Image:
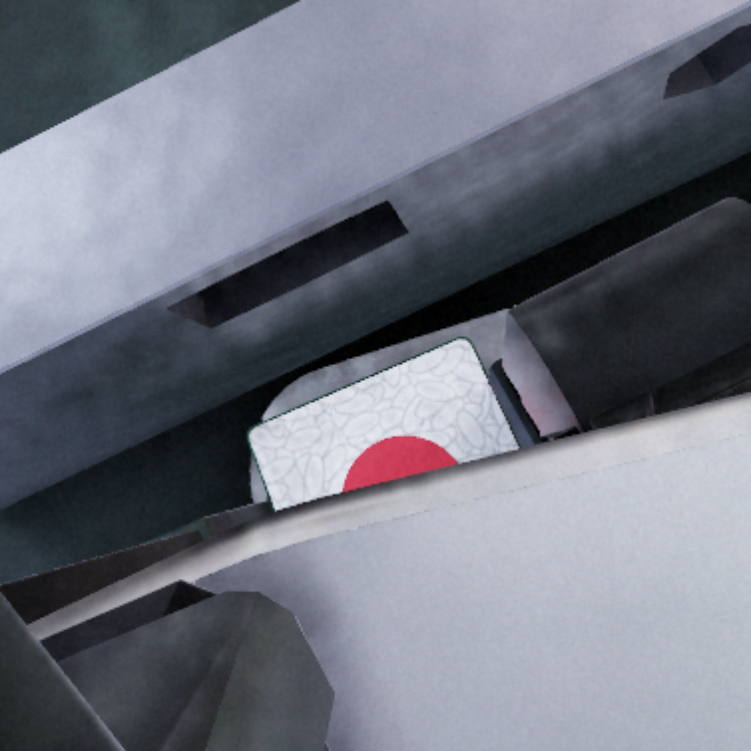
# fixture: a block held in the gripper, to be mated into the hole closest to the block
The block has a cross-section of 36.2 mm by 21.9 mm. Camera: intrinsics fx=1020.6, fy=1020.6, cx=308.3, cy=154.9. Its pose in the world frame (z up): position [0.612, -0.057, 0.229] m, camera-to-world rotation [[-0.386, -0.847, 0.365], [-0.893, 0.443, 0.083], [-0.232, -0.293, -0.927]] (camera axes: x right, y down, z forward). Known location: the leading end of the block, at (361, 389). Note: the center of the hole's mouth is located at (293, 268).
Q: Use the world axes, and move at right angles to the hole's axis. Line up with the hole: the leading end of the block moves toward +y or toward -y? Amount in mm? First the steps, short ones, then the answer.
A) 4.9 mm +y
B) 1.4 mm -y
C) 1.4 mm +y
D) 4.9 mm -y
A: Move to the right ≈ -2.3 mm, along [0.00, -0.99, -0.14]
Move further from the camera ≈ -6.4 mm, along [0.00, 0.14, -0.99]
y: -2.3 × -0.99 + -6.4 × 0.14 = 1.4 mm
So: C

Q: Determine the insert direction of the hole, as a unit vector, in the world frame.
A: [1.00, 0.00, 0.00]

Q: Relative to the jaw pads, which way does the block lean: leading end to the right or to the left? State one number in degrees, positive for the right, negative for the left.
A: 1

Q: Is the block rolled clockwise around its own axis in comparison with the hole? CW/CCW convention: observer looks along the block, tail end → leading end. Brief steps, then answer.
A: Across its leading end, its midline runs from (255, 434) to (466, 343)
Matched to the hole, that would run from (258, 435) to (466, 341)
So it's rolled about 7° clockwise
So: yes

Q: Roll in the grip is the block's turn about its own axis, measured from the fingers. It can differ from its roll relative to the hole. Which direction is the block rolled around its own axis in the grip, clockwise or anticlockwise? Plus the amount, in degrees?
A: 9 degrees clockwise

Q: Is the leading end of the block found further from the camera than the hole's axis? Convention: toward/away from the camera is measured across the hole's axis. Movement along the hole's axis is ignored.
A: yes

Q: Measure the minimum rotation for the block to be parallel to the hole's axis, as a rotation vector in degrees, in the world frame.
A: [0, 0, 1]

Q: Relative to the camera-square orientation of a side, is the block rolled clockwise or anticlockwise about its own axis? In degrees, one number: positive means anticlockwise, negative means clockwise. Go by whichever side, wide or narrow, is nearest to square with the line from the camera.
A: 1

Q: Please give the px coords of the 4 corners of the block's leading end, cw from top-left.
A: (242, 429), (468, 332), (465, 353), (265, 439)

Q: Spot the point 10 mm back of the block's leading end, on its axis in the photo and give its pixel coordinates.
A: (386, 450)

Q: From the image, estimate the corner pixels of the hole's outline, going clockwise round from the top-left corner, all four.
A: (163, 308), (387, 198), (409, 233), (212, 328)

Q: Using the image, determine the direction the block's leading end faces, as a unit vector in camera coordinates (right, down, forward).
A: [-0.37, -0.86, 0.36]

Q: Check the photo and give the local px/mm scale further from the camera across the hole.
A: 1.7

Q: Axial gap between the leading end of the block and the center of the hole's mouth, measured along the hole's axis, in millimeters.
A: 20.5 mm

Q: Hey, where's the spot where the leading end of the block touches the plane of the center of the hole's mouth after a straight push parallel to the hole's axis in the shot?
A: (310, 272)

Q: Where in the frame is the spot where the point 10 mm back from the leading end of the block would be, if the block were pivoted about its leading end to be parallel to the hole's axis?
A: (387, 449)

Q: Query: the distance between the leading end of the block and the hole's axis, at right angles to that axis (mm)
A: 6.8
